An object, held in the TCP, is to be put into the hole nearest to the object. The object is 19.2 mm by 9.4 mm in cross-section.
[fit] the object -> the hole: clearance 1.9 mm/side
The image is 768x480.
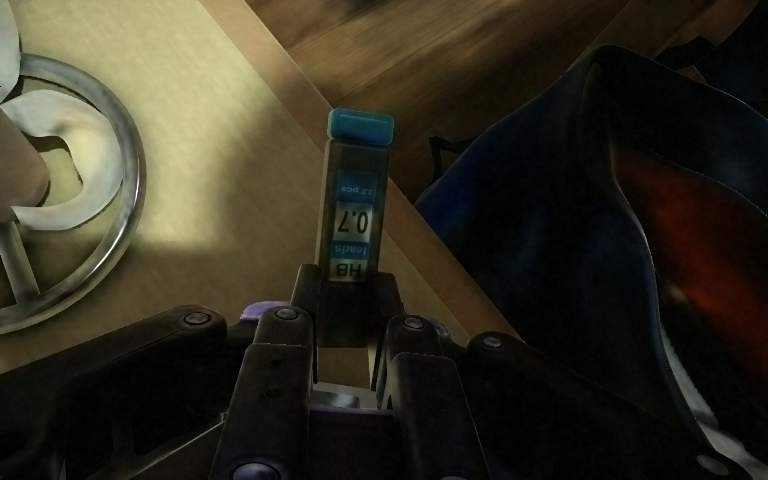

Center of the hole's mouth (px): (325, 400)
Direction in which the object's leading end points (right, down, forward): [-0.11, 0.98, 0.15]
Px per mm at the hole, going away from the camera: 1.3
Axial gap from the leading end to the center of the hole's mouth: 19.6 mm
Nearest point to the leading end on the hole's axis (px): (336, 343)
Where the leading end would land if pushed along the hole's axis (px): (327, 400)
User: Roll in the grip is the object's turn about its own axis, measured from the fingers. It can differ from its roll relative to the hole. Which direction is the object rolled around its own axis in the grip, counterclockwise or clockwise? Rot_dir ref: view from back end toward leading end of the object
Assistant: Counterclockwise
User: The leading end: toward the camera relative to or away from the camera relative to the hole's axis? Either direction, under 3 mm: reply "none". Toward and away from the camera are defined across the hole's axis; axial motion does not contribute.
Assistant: none
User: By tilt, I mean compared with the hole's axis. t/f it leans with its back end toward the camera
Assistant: true
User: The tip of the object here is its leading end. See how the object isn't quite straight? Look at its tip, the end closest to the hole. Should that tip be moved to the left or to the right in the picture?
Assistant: Left
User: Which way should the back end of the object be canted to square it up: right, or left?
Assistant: It should be canted right.
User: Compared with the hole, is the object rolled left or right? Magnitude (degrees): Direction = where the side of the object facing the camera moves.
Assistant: Right, 11°
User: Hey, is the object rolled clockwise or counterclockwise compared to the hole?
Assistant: Counterclockwise
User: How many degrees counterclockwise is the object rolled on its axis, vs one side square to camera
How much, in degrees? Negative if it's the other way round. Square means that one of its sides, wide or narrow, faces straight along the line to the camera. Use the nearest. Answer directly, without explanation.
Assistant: +14
